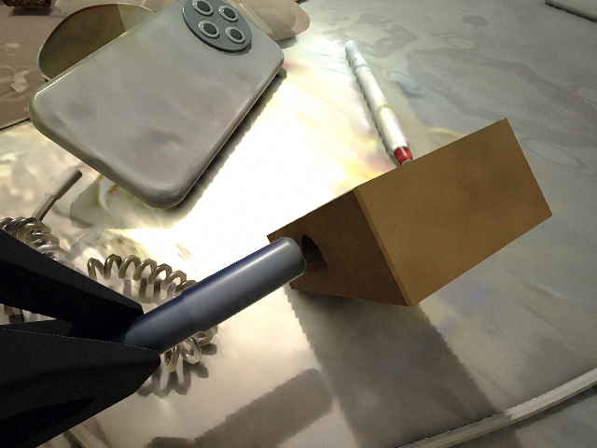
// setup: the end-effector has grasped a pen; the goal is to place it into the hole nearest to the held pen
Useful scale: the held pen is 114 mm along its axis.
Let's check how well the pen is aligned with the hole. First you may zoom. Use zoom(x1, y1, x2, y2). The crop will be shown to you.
zoom(140, 110, 370, 340)
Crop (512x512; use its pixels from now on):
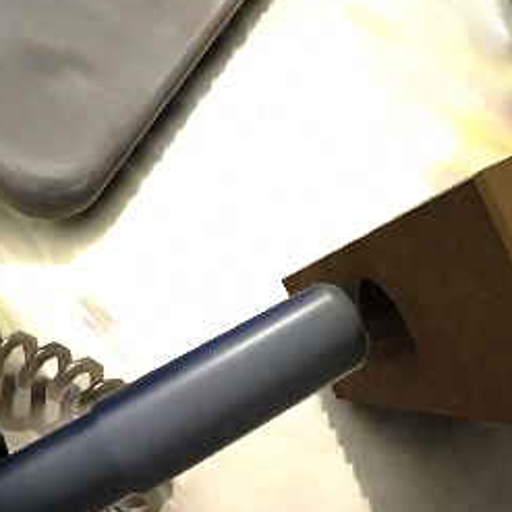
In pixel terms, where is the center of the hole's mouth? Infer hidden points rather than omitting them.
x=388, y=331
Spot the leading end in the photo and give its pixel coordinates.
x=351, y=316
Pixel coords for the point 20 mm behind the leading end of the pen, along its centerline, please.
x=222, y=389
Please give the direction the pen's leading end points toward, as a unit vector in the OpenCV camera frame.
[0.85, -0.45, 0.28]
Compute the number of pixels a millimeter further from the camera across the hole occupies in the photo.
2.4
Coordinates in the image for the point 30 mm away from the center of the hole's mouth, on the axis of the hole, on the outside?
x=181, y=440
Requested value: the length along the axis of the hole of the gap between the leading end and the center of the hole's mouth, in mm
2.5
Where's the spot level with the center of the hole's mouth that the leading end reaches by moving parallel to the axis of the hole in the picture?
x=366, y=309
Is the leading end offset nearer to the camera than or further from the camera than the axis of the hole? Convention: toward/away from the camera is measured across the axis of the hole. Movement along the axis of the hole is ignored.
further
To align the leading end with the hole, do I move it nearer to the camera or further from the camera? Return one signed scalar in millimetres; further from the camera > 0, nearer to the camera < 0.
-3.9
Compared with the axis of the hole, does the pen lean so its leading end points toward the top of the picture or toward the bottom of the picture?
up
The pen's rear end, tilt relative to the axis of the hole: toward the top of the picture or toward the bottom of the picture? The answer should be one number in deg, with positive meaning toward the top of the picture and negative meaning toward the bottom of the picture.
-3
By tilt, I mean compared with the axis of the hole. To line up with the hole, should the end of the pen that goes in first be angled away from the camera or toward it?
away
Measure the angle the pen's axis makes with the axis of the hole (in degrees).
4
